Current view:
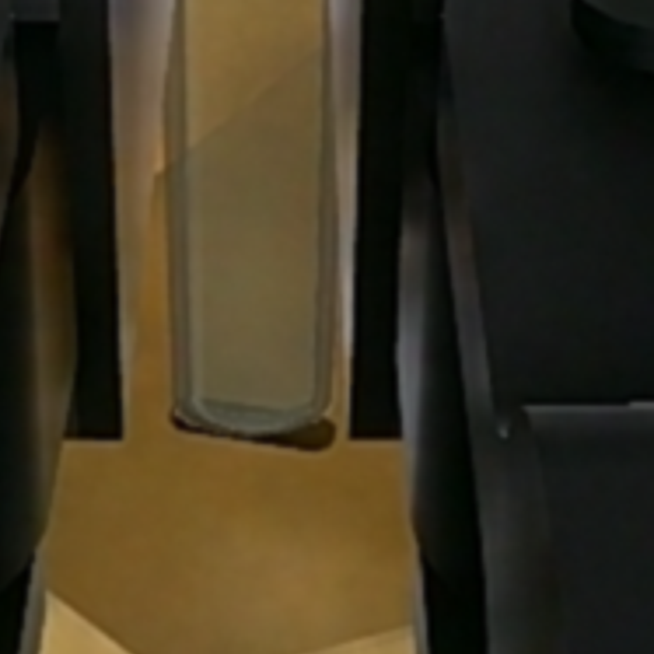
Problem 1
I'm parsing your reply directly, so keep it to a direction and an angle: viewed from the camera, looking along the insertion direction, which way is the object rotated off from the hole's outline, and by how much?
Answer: counterclockwise 12.6°

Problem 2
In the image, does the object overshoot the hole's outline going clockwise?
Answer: No.

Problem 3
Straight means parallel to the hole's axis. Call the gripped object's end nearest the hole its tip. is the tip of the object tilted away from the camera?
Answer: yes

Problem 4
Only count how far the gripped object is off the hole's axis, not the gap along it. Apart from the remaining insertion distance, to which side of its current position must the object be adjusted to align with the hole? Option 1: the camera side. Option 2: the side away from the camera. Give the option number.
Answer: 2

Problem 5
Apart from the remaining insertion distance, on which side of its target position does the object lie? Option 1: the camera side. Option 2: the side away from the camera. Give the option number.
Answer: 1
